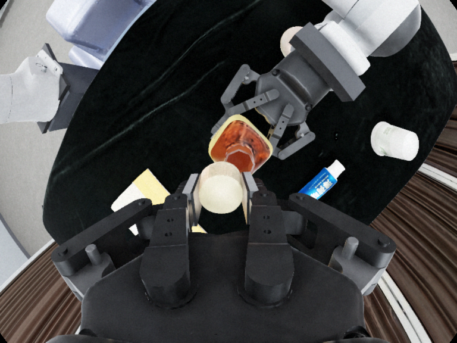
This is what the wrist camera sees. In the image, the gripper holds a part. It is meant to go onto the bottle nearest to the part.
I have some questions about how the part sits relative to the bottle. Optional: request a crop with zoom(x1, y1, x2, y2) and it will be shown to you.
zoom(170, 130, 270, 230)
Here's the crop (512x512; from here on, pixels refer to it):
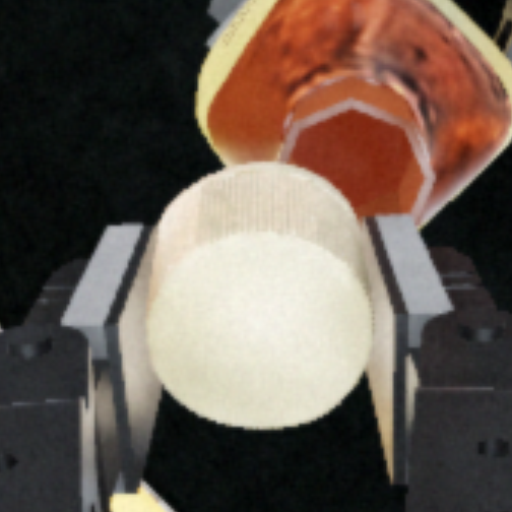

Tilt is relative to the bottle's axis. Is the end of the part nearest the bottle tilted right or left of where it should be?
left

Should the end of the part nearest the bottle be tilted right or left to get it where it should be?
right

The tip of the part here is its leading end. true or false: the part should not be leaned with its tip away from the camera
false

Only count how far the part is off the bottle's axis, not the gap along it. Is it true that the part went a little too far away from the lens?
Yes

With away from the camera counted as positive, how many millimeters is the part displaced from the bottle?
13.0 mm

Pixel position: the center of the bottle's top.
(352, 179)

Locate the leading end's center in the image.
(259, 254)

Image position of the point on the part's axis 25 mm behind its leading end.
(258, 335)

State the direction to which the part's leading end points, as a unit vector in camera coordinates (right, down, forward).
[-0.03, -0.38, 0.93]

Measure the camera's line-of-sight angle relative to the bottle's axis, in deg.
15°

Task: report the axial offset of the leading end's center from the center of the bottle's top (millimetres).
3.2 mm
